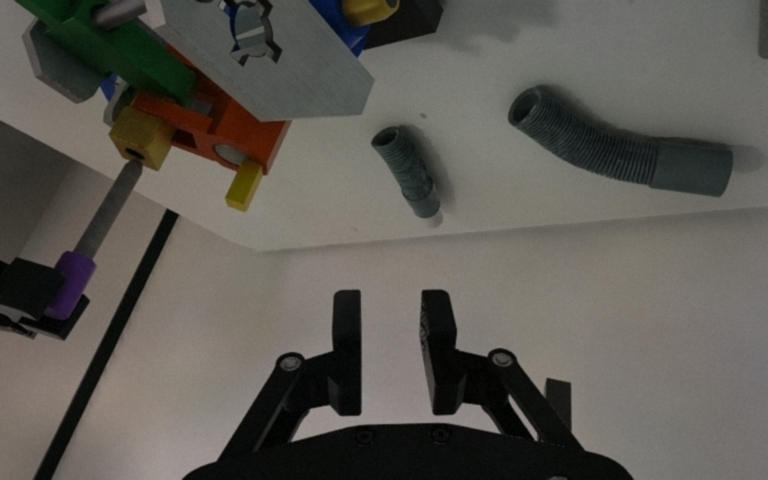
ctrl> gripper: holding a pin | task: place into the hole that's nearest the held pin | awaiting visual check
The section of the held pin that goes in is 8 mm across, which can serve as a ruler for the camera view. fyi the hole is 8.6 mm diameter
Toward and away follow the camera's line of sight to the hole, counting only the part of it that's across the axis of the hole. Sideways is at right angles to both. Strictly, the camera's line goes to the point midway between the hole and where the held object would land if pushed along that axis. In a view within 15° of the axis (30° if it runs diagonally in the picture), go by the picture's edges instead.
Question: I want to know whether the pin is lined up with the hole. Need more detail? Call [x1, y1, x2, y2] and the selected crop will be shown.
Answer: [70, 110, 170, 210]
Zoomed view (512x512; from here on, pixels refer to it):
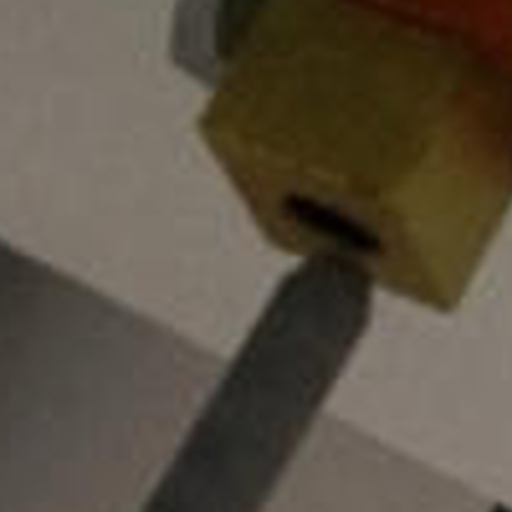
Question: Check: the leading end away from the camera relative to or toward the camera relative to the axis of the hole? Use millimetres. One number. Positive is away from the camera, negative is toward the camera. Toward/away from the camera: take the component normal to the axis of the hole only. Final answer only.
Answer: -2.1
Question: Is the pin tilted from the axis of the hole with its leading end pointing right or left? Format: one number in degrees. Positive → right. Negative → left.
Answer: 2
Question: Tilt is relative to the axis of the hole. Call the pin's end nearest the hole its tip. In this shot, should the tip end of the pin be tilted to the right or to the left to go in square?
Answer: It should be tilted to the left.
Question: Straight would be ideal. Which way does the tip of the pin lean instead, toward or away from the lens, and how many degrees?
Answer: Away from the lens, 12°
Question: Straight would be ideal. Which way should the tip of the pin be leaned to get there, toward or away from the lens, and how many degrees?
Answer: Toward the lens, 12°
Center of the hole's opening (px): (328, 224)
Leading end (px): (345, 267)
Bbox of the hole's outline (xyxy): [278, 196, 378, 252]
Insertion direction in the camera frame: [0.30, -0.89, 0.34]
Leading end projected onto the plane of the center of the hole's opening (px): (363, 233)
